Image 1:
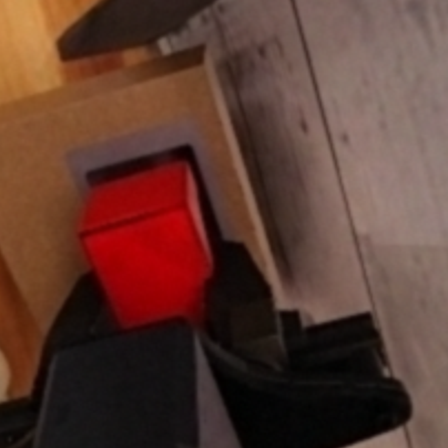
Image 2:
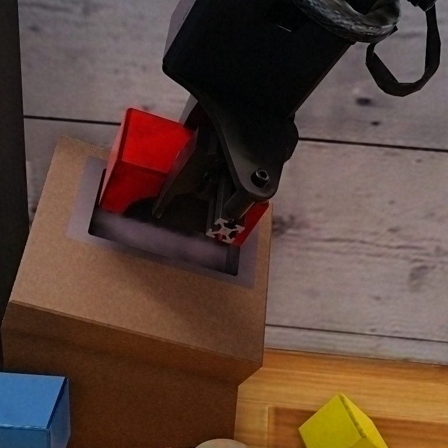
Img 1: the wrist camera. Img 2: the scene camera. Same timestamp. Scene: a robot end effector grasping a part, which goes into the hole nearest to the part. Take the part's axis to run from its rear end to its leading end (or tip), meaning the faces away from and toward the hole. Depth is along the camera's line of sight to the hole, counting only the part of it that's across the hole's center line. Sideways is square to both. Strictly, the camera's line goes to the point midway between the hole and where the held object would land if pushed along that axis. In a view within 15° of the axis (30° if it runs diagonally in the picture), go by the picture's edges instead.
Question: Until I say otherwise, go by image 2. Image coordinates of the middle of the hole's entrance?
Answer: (170, 222)
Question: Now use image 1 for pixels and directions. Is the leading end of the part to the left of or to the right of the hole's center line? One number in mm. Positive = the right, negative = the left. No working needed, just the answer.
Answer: 1.0
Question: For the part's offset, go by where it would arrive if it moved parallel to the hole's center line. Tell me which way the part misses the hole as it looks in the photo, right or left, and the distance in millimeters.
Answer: Right, 1.0 millimeters
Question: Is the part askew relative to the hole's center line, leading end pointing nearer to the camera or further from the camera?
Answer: Further
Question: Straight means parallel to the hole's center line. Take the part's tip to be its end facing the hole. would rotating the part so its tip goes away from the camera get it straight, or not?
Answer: no
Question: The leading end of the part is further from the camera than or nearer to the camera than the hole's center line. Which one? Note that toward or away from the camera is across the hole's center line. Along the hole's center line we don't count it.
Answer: Nearer
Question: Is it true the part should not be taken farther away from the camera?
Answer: No
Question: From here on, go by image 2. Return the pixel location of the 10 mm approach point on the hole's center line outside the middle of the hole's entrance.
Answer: (177, 210)
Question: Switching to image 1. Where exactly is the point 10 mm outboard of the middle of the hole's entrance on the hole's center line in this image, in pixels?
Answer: (168, 264)
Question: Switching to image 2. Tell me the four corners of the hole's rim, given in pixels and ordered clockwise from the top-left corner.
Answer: (103, 167), (243, 211), (237, 276), (87, 233)
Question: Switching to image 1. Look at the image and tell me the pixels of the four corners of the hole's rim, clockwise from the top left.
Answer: (83, 172), (190, 142), (250, 318), (153, 340)
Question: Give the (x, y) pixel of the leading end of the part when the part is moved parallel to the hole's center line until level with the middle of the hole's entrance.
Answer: (175, 240)
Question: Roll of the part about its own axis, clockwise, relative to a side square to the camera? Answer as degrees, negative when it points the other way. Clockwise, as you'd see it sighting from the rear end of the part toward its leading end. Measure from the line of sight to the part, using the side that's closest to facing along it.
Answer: -21
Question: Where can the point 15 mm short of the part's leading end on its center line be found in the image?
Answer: (170, 287)
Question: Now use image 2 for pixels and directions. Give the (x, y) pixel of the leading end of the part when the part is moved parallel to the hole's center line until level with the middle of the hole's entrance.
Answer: (165, 216)
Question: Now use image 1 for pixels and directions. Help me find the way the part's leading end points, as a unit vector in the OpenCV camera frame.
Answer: [0.00, -0.40, 0.92]
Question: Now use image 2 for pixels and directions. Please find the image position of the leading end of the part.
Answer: (175, 199)
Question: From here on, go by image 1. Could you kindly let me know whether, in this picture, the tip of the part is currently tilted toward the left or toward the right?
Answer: The tip is tilted toward the left.
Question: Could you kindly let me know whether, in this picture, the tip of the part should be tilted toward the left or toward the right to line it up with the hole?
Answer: The tip should be tilted toward the right.
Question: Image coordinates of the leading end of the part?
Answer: (171, 262)
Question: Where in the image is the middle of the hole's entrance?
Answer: (170, 248)
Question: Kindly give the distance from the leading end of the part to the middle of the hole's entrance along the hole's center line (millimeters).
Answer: 13.3 mm
